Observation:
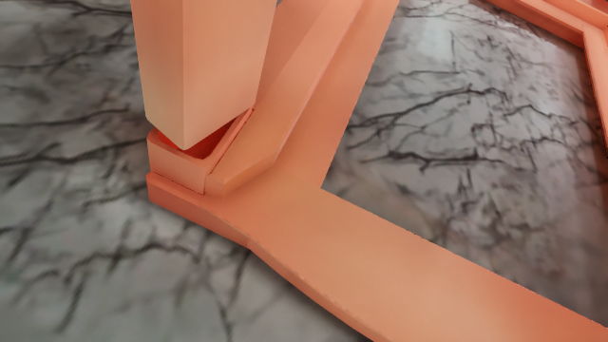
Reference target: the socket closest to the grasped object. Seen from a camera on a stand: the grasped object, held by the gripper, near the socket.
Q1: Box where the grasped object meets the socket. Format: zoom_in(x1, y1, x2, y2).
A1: zoom_in(80, 0, 300, 220)
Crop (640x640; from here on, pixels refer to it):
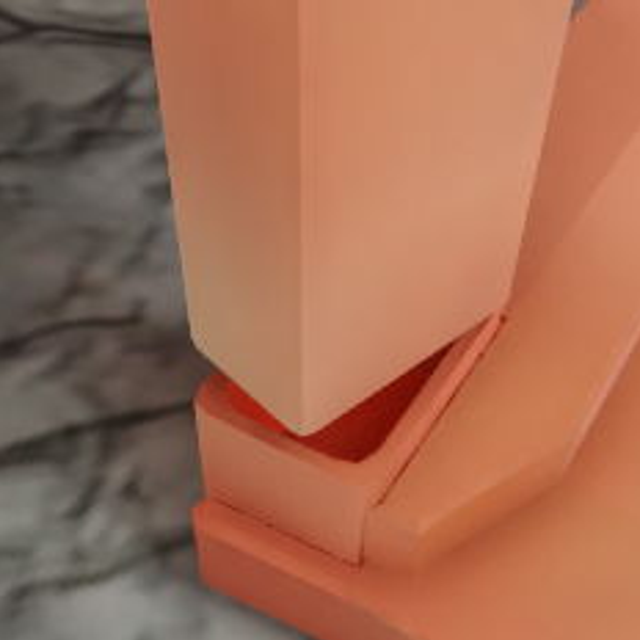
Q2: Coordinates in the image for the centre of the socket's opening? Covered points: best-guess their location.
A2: (363, 339)
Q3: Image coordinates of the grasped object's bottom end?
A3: (359, 317)
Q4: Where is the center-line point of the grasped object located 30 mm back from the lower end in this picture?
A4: (371, 120)
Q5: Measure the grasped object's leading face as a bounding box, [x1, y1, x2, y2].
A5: [185, 214, 513, 441]
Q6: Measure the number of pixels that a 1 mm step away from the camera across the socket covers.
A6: 5.9
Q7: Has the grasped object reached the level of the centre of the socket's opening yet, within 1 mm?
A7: No
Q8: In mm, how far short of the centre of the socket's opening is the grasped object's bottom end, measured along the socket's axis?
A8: 4.0 mm
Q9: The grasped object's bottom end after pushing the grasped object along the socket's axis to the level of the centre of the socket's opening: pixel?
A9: (358, 338)
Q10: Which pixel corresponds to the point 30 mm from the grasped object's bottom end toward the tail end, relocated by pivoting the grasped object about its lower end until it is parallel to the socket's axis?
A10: (374, 123)
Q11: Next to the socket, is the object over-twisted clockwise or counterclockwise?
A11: clockwise
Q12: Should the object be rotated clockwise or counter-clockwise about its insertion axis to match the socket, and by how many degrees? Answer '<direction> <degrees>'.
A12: counter-clockwise 18
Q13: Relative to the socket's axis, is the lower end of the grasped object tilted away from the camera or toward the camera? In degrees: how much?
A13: Toward, 1 degree
